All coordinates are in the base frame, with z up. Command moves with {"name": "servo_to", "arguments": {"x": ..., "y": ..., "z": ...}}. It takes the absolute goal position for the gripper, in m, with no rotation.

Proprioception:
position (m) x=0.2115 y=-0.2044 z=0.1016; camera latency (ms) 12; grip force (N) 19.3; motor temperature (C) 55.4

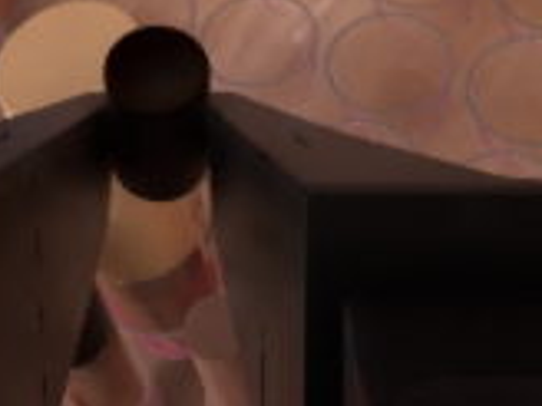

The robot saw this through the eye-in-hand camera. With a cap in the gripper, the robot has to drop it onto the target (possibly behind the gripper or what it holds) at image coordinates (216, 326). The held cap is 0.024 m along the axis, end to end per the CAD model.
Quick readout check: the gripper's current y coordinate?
-0.2044

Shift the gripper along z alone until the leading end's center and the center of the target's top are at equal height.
{"name": "servo_to", "arguments": {"x": 0.2115, "y": -0.2044, "z": 0.0669}}
